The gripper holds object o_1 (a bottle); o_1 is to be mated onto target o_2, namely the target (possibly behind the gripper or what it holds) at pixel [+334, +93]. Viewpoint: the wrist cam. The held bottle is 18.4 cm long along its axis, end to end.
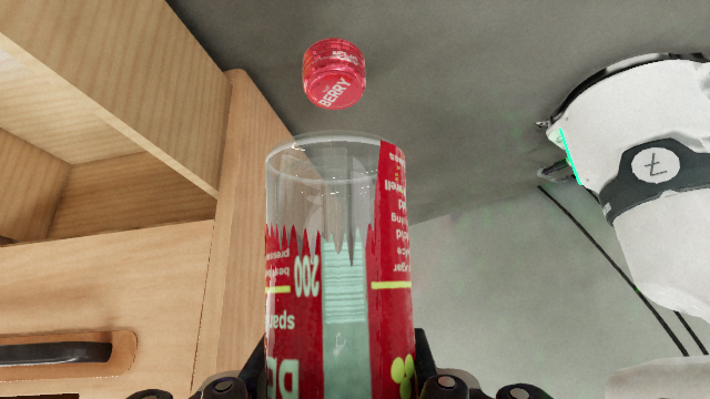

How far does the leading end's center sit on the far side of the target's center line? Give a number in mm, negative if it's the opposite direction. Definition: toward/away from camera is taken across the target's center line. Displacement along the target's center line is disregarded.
-2
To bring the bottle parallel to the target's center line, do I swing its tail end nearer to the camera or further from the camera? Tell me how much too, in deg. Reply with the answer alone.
11° nearer
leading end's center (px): (335, 153)
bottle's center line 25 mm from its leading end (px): (336, 215)
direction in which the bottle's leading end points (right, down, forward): [-0.04, -0.97, 0.23]
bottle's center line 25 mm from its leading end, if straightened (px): (335, 211)
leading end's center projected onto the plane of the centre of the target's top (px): (334, 89)
